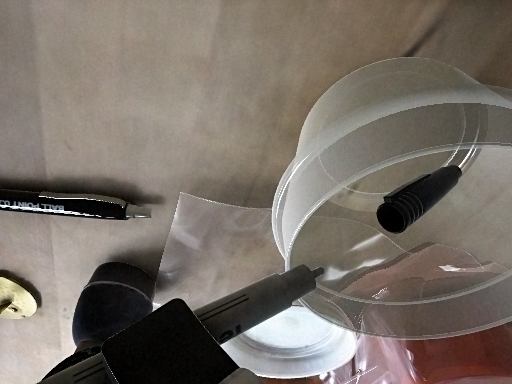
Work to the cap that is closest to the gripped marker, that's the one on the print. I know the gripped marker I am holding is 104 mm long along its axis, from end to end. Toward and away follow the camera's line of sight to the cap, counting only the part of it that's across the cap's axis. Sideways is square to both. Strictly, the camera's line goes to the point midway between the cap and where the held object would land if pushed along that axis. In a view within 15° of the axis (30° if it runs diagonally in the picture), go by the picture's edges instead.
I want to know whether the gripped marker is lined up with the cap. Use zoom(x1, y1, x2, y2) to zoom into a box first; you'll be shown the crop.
zoom(200, 150, 420, 370)
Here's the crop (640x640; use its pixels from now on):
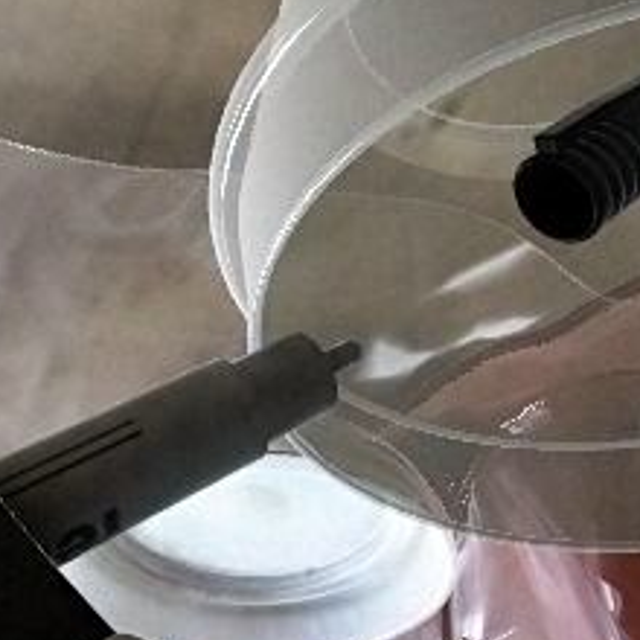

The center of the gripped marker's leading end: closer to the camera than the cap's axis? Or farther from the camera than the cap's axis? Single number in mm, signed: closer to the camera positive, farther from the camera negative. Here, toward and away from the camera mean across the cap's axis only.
-3.3

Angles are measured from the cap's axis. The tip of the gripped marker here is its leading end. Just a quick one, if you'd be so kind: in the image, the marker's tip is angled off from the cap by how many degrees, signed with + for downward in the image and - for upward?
+8°

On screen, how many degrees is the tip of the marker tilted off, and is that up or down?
8°, down

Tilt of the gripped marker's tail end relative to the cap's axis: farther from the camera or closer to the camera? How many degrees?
farther, 3 degrees

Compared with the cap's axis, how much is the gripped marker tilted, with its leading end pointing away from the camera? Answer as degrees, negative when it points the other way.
-3

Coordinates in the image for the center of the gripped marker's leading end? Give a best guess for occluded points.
[360, 347]

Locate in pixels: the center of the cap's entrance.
[554, 200]

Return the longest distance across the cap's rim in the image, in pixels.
89 px

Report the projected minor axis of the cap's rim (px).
65 px

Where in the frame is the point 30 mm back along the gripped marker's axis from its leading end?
[128, 462]

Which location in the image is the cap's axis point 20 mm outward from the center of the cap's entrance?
[460, 270]

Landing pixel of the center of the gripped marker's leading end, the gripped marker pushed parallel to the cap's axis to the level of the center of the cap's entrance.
[540, 214]

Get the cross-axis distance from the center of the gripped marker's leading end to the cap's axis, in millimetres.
3.3 mm
